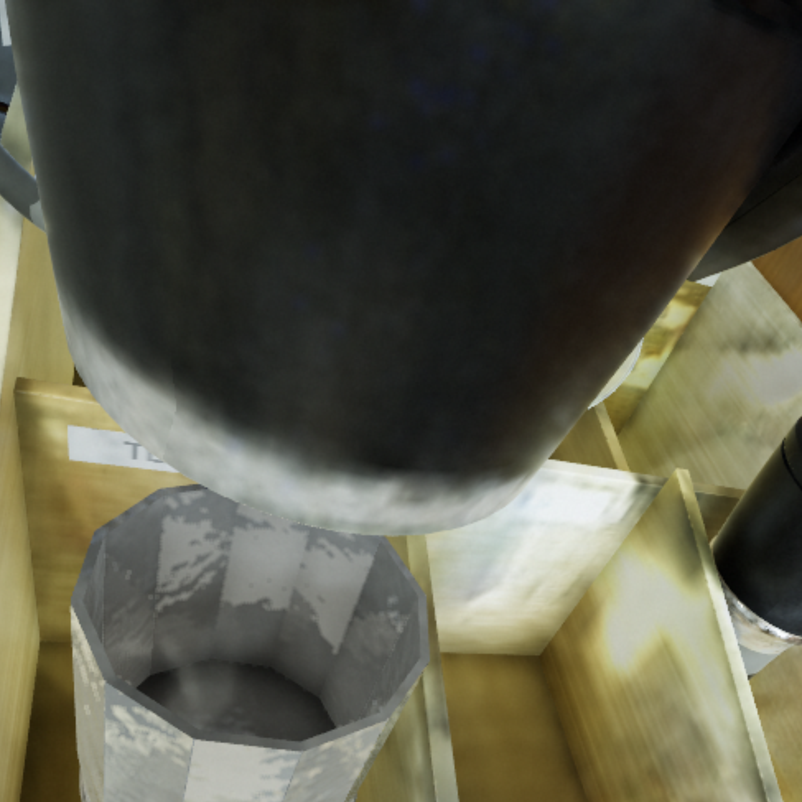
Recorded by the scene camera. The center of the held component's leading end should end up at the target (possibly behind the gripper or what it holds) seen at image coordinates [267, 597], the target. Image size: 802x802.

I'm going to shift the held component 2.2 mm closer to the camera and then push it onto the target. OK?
Yes. It's already straight, so go ahead.

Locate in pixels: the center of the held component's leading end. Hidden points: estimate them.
(325, 371)

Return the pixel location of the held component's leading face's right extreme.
(534, 445)

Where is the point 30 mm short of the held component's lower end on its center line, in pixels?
(415, 52)

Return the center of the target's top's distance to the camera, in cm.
10.9 cm

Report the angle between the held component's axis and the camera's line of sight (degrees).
58°

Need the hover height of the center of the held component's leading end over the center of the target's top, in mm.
36.3 mm

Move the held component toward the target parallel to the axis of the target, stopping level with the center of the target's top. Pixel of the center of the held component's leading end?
(271, 586)
